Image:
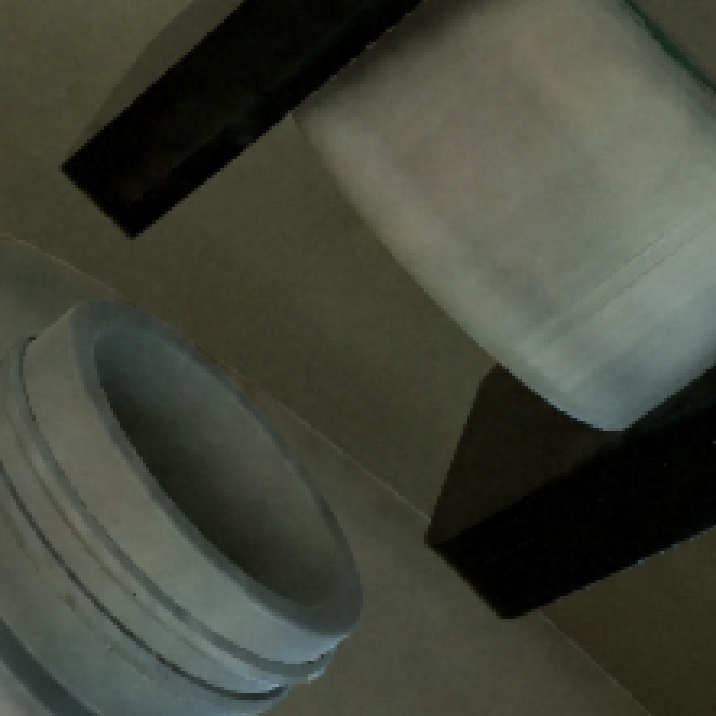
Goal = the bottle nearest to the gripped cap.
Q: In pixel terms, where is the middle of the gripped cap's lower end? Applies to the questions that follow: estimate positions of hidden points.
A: (443, 241)
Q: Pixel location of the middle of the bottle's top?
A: (219, 456)
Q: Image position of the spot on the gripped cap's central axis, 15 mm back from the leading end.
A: (643, 79)
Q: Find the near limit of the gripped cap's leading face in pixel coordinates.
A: (400, 273)
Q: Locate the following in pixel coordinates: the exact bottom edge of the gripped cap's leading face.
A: (621, 435)
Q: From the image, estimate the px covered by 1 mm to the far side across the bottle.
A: 5.5
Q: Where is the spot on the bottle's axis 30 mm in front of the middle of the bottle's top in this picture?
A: (616, 142)
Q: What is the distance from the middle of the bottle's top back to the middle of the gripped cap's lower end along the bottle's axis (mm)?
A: 17.8 mm
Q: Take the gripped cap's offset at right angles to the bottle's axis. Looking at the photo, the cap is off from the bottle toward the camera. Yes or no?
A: No
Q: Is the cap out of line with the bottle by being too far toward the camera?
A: No
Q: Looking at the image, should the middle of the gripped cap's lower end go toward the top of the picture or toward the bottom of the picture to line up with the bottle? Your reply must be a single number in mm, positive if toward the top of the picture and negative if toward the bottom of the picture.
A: -1.7
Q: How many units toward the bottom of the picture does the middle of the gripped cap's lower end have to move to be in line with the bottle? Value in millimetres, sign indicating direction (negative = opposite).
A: 1.7
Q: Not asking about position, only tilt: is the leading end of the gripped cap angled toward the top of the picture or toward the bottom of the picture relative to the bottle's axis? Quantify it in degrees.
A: 0 degrees
